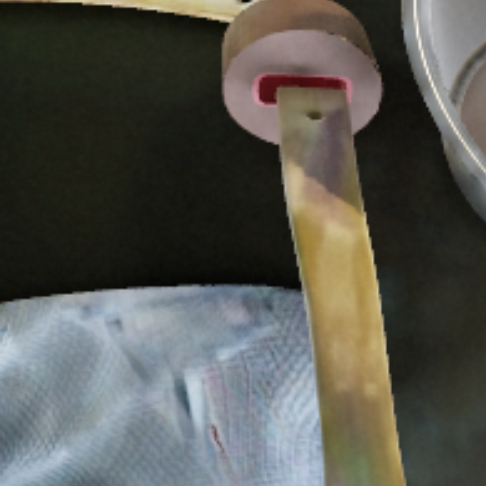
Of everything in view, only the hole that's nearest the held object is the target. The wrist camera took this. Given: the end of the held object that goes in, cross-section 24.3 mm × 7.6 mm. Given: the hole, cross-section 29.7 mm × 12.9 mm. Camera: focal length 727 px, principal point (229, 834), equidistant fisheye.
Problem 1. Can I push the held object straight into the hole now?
No. Tilt the held object's rear end 4° toward the viewer, pivoting on its leading end. Move the held object 0.28 cm to the left. Then guide it straight in.
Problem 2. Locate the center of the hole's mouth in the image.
(302, 90)
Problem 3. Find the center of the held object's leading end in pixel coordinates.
(311, 92)
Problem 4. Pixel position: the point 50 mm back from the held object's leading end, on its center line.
(324, 170)
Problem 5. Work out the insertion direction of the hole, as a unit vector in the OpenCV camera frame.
[0.00, -1.00, 0.06]
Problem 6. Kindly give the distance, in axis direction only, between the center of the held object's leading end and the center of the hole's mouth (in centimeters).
0.21 cm
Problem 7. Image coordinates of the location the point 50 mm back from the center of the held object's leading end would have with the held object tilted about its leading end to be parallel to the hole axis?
(322, 162)
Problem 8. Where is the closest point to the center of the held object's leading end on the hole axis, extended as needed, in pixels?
(302, 93)
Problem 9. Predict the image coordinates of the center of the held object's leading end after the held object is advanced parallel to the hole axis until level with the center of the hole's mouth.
(310, 90)
